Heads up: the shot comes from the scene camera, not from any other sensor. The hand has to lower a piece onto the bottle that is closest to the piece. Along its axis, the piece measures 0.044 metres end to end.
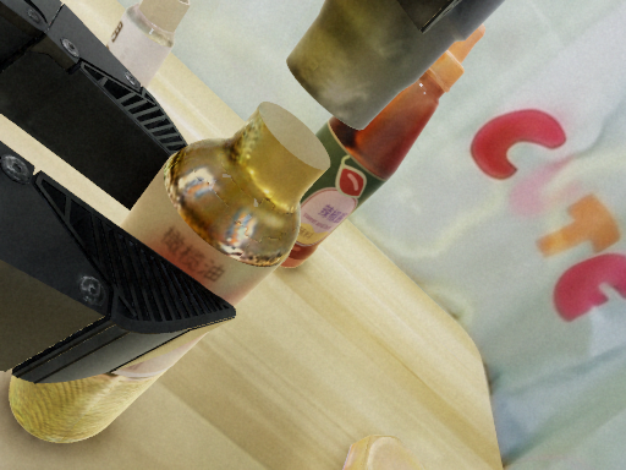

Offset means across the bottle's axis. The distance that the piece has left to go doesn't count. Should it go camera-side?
Yes.
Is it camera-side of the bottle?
No.
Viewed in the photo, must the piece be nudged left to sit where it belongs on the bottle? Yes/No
No
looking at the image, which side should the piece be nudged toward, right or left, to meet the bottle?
right
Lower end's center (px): [325, 94]
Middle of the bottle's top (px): [296, 135]
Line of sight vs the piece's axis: 78°
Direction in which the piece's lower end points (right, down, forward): [-0.64, 0.63, 0.44]
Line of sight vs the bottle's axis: 71°
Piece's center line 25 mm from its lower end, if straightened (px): [396, 13]
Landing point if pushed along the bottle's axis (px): [295, 129]
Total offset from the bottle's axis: 3.3 mm
